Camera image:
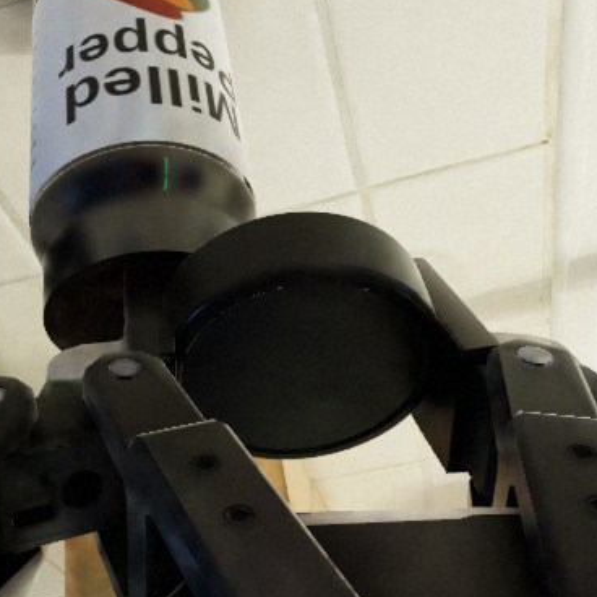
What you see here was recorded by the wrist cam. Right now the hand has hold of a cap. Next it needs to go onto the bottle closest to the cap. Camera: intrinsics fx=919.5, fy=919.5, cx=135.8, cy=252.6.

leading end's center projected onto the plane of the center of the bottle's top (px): [281, 275]
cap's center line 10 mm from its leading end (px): [298, 357]

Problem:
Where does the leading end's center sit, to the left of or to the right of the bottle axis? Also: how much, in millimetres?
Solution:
24.0 mm right

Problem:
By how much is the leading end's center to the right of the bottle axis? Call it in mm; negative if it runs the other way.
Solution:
24.0
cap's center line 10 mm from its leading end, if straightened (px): [299, 365]

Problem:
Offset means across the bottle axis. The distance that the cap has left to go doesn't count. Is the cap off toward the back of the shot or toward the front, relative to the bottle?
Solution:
Toward the front

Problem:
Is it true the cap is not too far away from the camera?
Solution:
Yes
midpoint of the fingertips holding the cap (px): [270, 306]
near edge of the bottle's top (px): [135, 251]
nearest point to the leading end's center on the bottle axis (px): [154, 355]

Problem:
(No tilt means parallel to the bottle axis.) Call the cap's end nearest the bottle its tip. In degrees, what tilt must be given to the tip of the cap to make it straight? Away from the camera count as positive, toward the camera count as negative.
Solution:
-12°
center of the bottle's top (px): [151, 317]
